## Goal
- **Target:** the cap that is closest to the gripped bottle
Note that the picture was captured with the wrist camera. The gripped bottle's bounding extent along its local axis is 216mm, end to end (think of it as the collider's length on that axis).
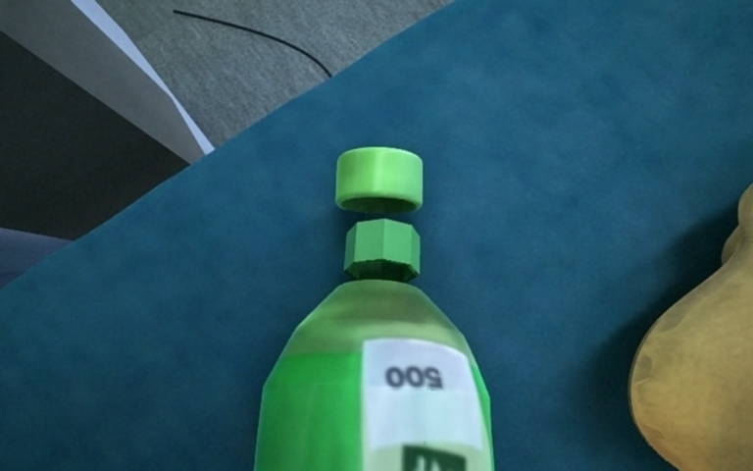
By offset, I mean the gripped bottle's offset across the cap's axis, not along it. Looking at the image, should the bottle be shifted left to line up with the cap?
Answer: Yes

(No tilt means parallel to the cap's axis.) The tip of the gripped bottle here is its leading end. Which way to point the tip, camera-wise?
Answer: Toward the camera.

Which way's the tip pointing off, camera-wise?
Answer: Away from the camera.

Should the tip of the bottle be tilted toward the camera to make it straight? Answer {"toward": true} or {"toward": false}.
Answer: {"toward": true}
